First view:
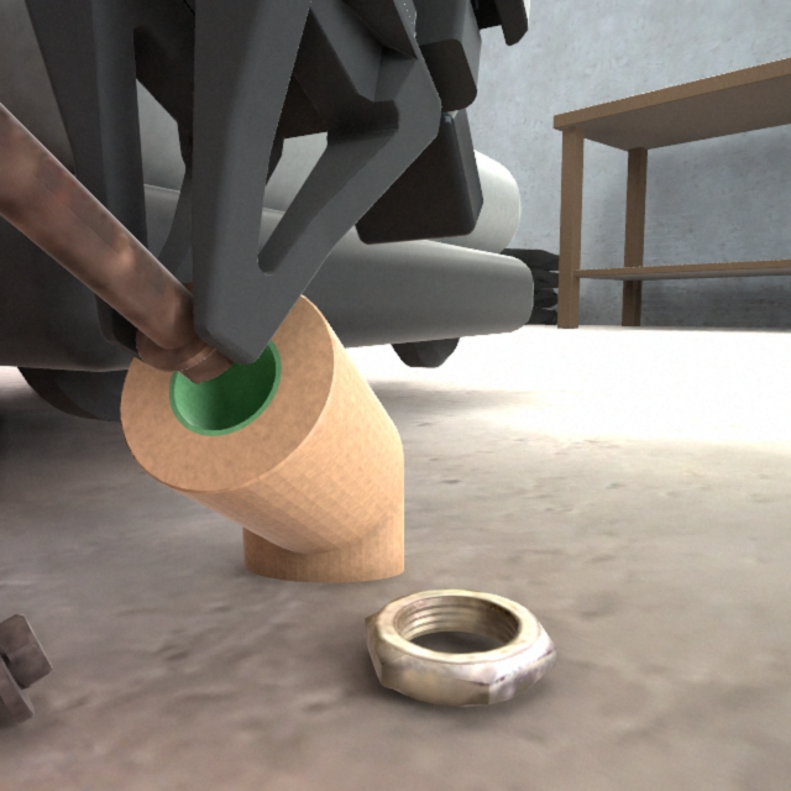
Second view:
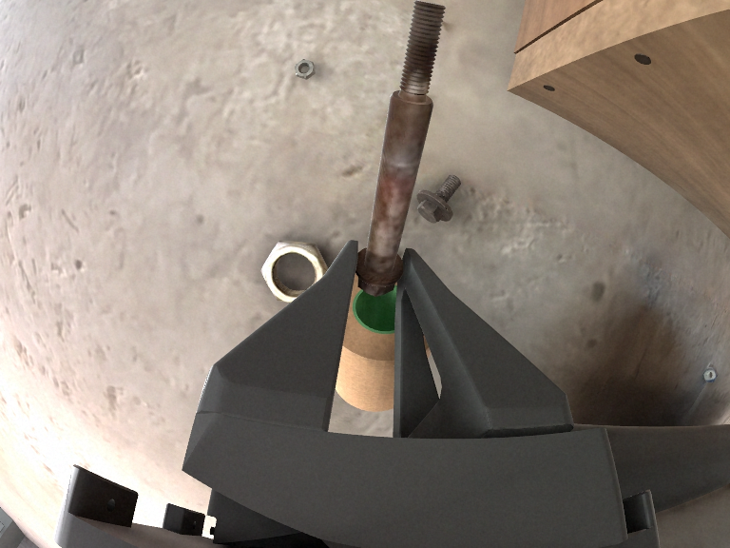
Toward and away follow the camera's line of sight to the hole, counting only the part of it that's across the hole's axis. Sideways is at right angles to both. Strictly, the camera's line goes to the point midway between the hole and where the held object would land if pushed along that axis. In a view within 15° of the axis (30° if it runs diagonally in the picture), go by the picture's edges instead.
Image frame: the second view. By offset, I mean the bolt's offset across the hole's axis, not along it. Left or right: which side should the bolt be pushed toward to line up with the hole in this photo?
right

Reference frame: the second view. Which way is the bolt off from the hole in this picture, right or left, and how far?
Left, 4 mm

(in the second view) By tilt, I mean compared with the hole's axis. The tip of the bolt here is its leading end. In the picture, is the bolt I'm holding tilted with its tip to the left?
Yes

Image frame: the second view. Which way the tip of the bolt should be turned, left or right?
It should be turned to the right.
